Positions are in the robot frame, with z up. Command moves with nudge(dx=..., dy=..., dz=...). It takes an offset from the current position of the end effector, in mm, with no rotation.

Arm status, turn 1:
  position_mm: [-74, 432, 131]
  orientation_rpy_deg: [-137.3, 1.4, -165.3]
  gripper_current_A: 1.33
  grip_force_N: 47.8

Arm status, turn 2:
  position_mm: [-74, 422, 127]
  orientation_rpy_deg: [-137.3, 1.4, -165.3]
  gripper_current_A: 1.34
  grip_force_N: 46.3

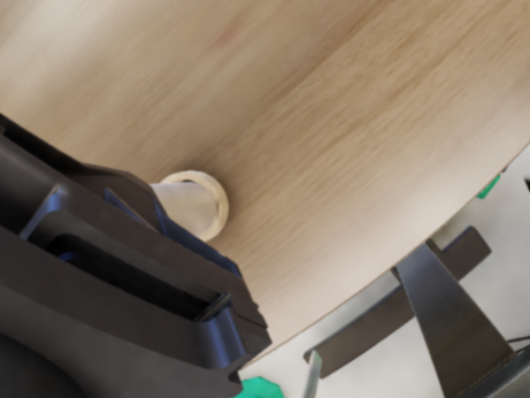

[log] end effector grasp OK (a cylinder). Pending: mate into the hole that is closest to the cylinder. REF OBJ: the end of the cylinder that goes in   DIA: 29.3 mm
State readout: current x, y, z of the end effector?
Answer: [-74, 422, 127]
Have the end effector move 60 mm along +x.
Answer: nudge(dx=60, dy=0, dz=0)
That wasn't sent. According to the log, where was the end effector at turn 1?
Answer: [-74, 432, 131]
